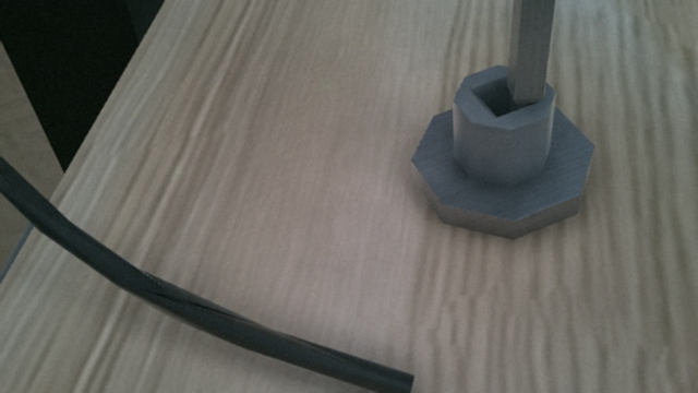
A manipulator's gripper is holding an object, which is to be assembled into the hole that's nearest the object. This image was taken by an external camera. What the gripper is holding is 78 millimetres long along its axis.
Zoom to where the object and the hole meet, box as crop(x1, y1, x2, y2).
crop(420, 0, 620, 200)
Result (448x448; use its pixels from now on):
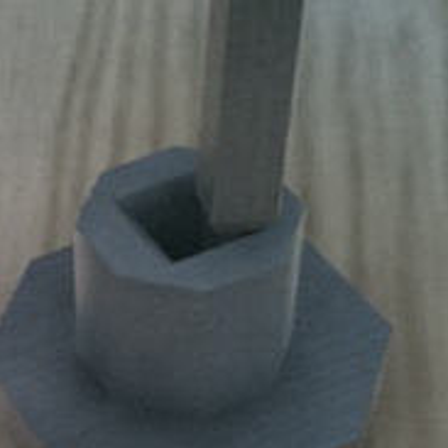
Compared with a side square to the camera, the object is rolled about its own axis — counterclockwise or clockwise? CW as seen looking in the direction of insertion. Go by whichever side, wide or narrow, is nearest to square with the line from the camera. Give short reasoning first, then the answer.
Across its leading end, its midline runs from [203, 221] to [266, 215]
Square to the camera, that would run from [202, 216] to [268, 220]
So it's rolled about 17° counterclockwise
Answer: counterclockwise
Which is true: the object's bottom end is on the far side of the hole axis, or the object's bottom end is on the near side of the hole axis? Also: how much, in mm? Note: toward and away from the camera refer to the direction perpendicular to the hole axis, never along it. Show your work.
Leading end at [235, 218], hole at [189, 213]
Gap along the axis ≈ 1.0 mm
Pushed straight in, it lands at [234, 225]
Its miss has a component of 10.2 px to the near side
Scale that way ≈ 5.75 px/mm
Offset = 10.2 / 5.75 = 1.8 mm
Answer: 1.8 mm to the near side
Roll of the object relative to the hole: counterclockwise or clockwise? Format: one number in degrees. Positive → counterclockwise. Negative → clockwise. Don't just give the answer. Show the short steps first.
Across its leading end, its midline runs from [203, 221] to [266, 215]
Matched to the hole, that would run from [206, 226] to [263, 210]
So it's rolled about 17° clockwise
Answer: -17
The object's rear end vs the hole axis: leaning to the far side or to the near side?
far side
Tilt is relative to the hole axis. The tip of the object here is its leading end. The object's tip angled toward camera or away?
toward
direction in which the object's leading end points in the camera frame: [0.07, 0.76, 0.64]
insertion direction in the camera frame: [0.12, 0.68, 0.73]
